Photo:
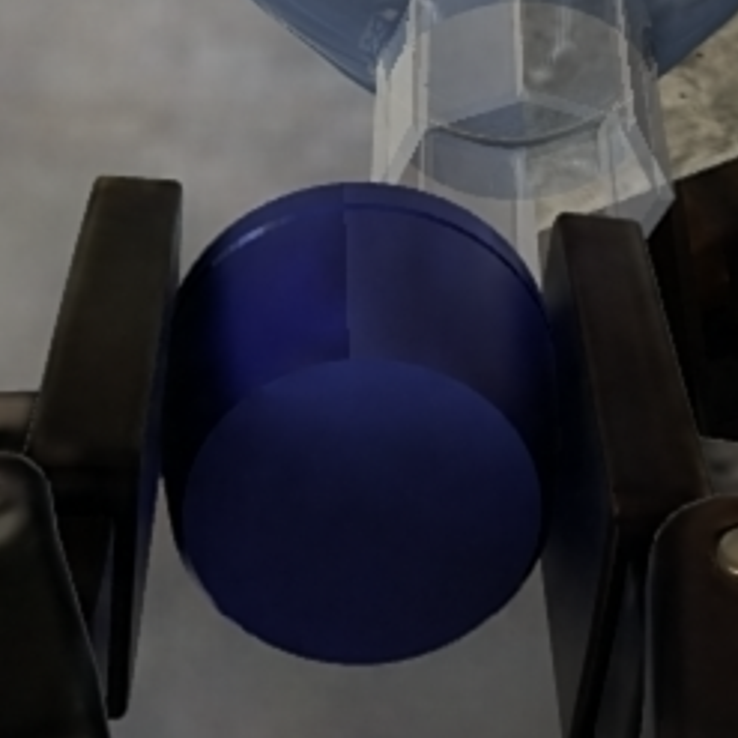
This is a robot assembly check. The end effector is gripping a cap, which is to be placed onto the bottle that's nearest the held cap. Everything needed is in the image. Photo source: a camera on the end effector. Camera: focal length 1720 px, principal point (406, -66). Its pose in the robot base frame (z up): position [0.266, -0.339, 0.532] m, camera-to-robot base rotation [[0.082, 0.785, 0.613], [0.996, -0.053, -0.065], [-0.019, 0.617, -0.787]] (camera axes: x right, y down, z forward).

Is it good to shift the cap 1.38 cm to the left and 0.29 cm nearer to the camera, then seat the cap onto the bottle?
Not yet. That move goes the wrong way. Tilt the cap's rear end 3.5° to the left and 20.6° further from the camera, pivoting on its leading end. Move the cap 1.38 cm to the right and 0.29 cm nearer to the camera. Then push it straight on.
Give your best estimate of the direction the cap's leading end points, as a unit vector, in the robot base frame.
[0.35, -0.09, -0.93]
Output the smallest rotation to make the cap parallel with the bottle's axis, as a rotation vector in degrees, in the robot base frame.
[5, 20, 0]
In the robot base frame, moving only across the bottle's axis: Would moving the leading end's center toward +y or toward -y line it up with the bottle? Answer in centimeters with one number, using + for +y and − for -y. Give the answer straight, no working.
1.40
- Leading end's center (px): (358, 353)
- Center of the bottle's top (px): (523, 198)
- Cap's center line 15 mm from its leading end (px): (360, 461)
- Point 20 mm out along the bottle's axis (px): (532, 388)
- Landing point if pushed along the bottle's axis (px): (365, 220)
